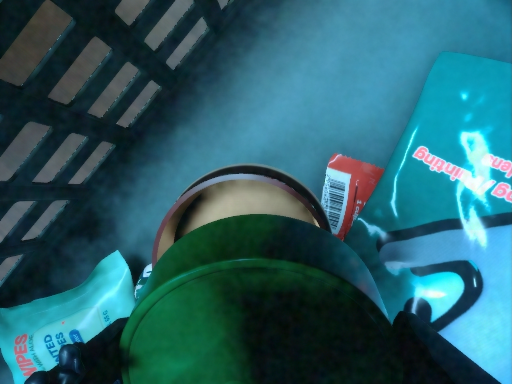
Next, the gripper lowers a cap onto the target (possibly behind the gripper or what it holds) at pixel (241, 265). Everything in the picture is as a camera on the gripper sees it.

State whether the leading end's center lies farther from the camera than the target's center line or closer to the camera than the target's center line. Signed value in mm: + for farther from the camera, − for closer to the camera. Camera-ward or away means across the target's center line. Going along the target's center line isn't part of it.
11
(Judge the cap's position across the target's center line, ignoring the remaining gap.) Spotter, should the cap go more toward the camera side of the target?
Yes
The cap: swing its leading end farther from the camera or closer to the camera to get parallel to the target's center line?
farther
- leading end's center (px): (260, 321)
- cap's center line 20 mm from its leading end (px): (258, 380)
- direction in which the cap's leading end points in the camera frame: [0.04, -0.36, 0.93]
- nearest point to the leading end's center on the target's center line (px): (237, 278)
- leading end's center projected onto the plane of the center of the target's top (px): (261, 303)
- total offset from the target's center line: 14 mm
